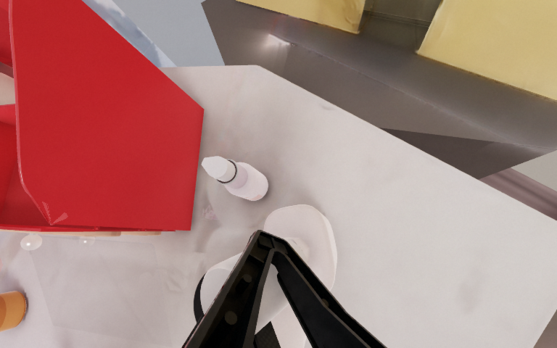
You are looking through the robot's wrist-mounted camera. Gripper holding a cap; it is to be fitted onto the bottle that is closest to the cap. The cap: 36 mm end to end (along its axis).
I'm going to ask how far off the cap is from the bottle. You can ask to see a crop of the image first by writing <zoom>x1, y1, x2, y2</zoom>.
<zoom>240, 190, 370, 320</zoom>
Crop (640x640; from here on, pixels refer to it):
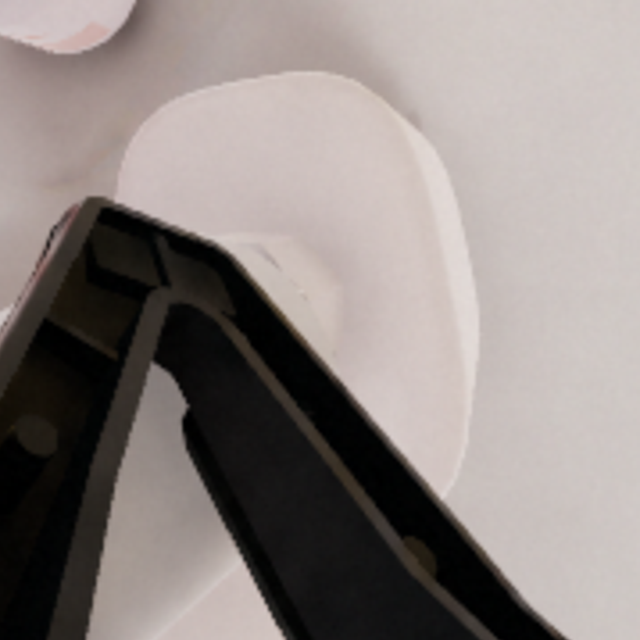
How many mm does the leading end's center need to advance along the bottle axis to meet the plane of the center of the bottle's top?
Can't tell exactly when looking along the axis: roughly 13 to 29 mm. A side view would help.
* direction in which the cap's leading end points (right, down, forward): [0.52, -0.02, 0.85]
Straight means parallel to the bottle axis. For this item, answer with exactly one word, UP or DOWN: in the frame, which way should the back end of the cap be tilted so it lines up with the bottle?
UP
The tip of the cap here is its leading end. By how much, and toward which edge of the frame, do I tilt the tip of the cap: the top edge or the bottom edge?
12.1° toward the bottom edge
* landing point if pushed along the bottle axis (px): (262, 346)
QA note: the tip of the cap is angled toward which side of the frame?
Right
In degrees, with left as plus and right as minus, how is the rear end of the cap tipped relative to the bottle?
+18.6°
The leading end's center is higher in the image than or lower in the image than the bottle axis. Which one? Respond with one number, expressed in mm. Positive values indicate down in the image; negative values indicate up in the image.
1.4
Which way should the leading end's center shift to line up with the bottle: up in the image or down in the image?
up
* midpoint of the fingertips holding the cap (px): (47, 387)
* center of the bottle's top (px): (220, 331)
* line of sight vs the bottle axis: 13.2°
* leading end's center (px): (210, 379)
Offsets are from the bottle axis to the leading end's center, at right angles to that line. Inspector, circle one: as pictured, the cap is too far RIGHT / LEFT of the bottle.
Right
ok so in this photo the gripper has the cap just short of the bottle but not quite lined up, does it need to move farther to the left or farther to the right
farther to the left
